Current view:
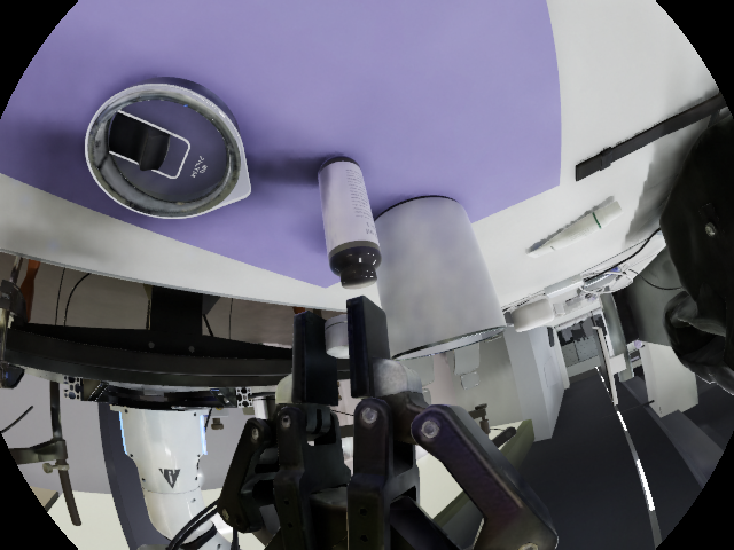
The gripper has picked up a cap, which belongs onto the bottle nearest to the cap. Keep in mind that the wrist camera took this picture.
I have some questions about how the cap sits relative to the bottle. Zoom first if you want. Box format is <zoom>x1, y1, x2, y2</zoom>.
<zoom>280, 230, 400, 350</zoom>
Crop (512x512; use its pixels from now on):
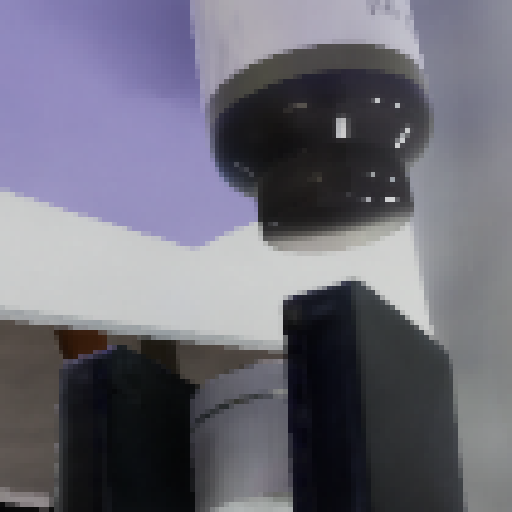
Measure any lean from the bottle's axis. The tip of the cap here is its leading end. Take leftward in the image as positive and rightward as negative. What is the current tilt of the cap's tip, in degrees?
-5°
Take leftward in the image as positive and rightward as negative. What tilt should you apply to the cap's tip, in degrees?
5°
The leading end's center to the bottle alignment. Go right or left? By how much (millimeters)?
right, 7.4 mm
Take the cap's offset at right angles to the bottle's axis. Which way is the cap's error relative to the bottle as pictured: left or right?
Left
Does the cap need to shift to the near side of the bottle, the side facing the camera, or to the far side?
near
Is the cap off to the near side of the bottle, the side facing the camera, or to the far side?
far
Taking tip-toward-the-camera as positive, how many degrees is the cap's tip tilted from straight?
-9 degrees
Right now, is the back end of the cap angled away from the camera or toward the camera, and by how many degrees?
Toward the camera, 9 degrees
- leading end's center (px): (295, 400)
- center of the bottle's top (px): (338, 223)
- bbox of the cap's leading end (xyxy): [191, 356, 398, 436]
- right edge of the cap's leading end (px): (399, 390)
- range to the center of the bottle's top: 12.0 cm
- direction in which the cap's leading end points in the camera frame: [-0.08, -0.84, 0.53]
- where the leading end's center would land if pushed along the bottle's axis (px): (272, 259)
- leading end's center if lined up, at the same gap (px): (364, 370)
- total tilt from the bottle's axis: 10°
